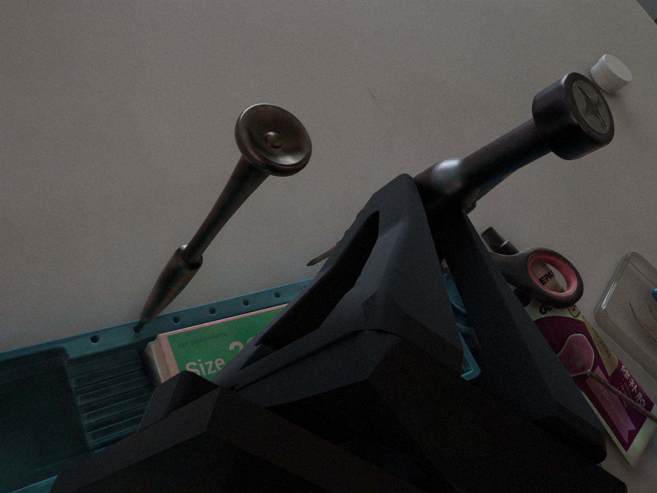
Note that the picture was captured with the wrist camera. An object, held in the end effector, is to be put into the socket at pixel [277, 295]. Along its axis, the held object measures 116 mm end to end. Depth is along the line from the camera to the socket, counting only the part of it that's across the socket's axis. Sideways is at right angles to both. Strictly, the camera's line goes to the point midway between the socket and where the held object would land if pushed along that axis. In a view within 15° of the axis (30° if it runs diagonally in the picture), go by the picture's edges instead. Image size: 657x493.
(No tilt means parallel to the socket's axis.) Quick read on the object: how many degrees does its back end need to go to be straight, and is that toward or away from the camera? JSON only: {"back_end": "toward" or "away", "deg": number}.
{"back_end": "away", "deg": 4}
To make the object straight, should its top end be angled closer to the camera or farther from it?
It should be angled farther from the camera.
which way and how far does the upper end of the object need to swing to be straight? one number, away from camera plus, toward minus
+4°
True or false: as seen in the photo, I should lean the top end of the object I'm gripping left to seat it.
True
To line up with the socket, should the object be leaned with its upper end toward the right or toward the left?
Its upper end should be leaned toward the left.
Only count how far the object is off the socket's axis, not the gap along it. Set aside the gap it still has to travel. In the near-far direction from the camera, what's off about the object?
It's too near the camera.
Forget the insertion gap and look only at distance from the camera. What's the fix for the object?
Move it away from the camera.
